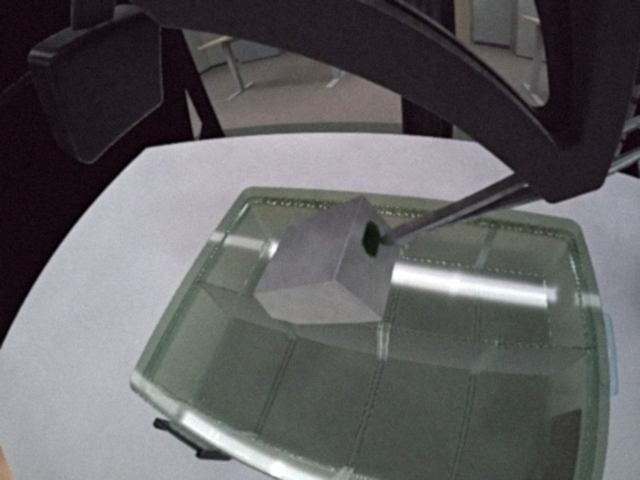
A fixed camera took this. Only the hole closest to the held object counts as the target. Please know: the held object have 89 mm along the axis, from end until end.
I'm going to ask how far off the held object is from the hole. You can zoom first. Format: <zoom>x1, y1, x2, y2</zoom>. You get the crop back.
<zoom>330, 170, 480, 320</zoom>
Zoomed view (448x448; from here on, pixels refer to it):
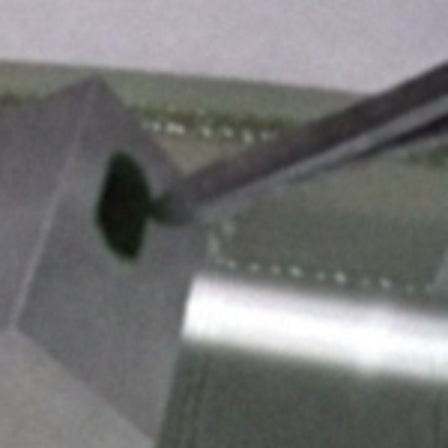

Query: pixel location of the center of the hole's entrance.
(125, 205)

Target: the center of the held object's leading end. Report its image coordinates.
(151, 213)

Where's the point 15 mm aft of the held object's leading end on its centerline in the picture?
(278, 165)

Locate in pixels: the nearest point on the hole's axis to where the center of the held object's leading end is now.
(135, 202)

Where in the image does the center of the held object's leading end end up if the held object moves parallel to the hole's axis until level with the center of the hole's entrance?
(140, 216)

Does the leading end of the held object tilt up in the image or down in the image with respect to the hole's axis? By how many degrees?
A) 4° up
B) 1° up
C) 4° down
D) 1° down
C

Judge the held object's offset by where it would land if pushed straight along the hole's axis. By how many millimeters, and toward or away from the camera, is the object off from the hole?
2 mm away from the camera.
